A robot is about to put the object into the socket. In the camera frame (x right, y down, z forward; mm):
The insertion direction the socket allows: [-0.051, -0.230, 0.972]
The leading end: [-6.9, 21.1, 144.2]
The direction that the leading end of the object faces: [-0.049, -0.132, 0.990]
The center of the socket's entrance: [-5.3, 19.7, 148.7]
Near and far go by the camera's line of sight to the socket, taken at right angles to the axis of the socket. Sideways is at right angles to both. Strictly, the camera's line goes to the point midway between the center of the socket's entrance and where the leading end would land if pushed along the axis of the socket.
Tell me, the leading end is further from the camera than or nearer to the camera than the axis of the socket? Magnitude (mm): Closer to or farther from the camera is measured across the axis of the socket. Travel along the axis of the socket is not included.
0.3 mm further

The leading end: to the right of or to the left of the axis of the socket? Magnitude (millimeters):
1.8 mm left

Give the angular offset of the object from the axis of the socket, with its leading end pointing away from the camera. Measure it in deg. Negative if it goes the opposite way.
6
